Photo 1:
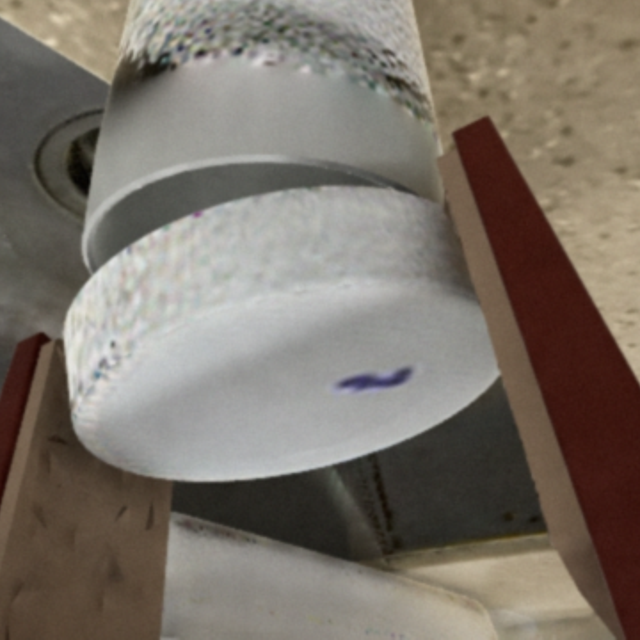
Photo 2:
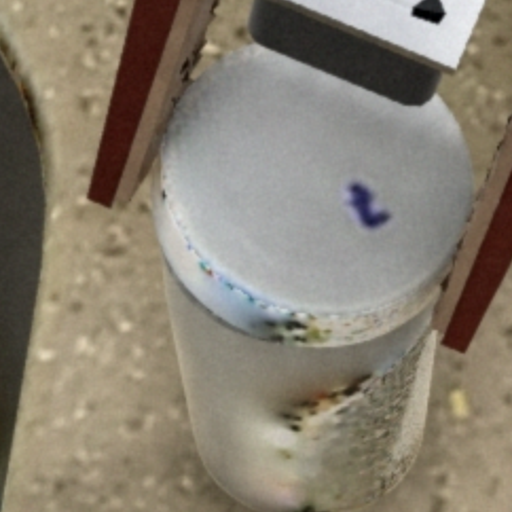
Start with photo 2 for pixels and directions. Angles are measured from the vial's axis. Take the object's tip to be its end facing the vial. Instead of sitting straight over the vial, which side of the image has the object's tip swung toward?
Left

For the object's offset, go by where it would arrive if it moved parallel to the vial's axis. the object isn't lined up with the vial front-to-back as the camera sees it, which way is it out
forward, toward the camera

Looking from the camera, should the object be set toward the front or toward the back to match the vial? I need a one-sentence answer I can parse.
It should be set toward the back.

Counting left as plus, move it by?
0.8 mm

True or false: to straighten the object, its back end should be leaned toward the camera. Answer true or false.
false
